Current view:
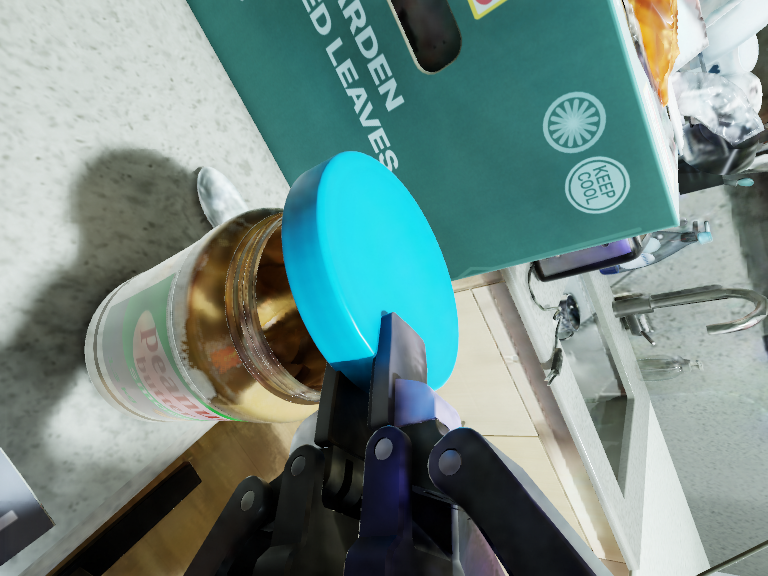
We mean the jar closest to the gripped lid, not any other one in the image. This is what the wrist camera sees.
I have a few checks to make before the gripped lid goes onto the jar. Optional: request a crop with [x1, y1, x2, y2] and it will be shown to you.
[150, 120, 520, 490]
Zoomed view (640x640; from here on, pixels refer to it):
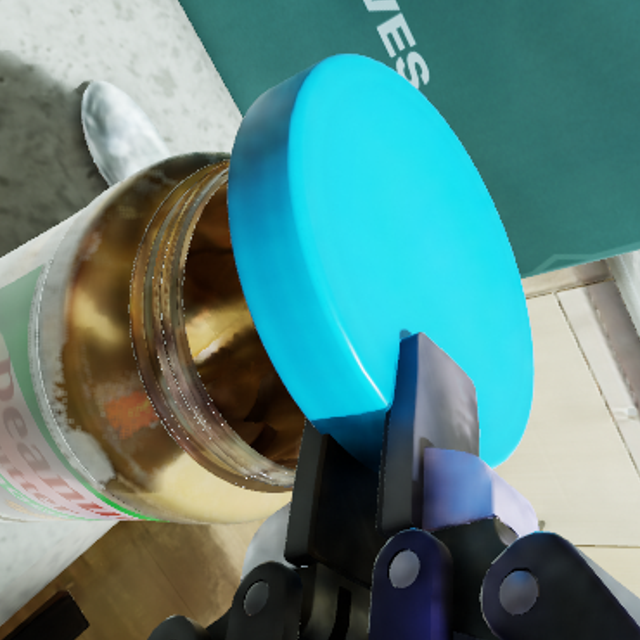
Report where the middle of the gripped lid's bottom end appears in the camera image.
[379, 276]
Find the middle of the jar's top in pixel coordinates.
[318, 308]
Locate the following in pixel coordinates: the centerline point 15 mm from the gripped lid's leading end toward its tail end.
[434, 253]
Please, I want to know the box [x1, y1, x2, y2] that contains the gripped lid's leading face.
[226, 82, 481, 486]
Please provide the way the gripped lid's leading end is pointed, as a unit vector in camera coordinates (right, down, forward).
[-0.82, 0.32, 0.47]
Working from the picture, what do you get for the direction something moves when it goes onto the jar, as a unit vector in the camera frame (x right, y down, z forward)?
[-0.74, 0.20, 0.64]
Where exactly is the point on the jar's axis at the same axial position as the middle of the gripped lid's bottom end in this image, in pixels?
[401, 285]
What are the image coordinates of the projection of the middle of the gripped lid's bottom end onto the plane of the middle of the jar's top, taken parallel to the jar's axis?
[296, 300]
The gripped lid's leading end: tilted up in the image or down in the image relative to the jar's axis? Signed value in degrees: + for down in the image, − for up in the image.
5
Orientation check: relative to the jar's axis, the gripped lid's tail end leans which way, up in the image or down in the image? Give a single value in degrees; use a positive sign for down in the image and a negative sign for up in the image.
-5
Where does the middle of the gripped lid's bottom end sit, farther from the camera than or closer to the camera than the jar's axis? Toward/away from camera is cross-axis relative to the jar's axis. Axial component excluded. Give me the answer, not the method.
closer
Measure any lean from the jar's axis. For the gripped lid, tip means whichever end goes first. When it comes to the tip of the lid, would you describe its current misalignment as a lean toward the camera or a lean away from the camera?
Toward
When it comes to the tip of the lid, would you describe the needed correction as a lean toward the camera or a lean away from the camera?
Away
